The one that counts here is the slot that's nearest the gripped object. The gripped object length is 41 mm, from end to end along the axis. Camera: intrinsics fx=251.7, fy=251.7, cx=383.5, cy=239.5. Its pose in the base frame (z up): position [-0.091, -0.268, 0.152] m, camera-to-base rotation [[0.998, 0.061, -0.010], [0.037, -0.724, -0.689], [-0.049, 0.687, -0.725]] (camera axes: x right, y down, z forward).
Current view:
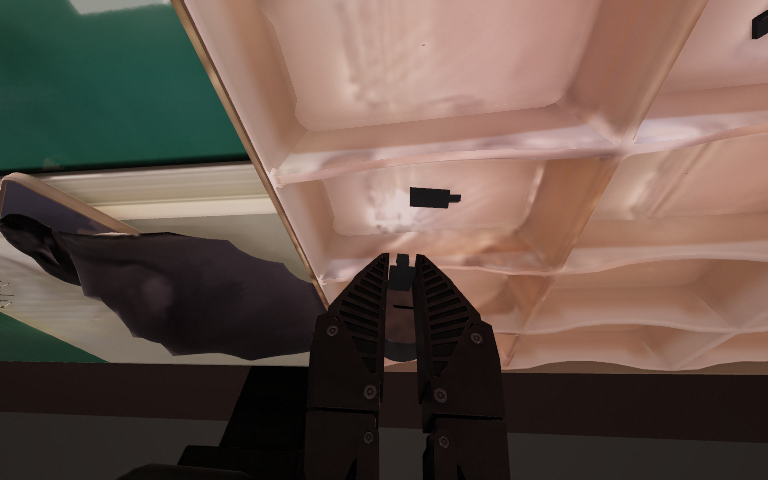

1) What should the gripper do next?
Swing the gripped object's back end 10° to the far side, pivoting on its leading end. Move the gripped object 0.0050 m right and 0.0041 m to the far side. Then push it straight in.
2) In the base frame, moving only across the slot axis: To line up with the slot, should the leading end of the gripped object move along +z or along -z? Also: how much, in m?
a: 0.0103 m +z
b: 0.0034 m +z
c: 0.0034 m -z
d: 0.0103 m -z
c
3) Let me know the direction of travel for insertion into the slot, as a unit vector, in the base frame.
[0.00, -1.00, 0.00]
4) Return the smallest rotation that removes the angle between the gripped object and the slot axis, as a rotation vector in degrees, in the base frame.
[-10, 0, 0]
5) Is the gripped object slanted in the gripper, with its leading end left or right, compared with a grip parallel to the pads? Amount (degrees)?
Left, 1°
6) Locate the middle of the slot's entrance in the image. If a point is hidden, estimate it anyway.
[403, 307]
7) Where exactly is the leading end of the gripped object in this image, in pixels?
[398, 290]
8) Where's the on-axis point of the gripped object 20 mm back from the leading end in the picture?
[401, 275]
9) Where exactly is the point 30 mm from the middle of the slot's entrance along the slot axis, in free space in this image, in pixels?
[407, 281]
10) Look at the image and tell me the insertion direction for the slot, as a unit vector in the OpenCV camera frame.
[-0.04, 0.72, 0.69]
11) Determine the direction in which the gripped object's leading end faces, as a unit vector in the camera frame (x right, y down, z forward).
[-0.03, 0.59, 0.81]
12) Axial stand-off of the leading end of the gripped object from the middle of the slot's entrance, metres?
0.0244 m
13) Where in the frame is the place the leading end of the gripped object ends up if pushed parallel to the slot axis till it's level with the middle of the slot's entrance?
[395, 311]
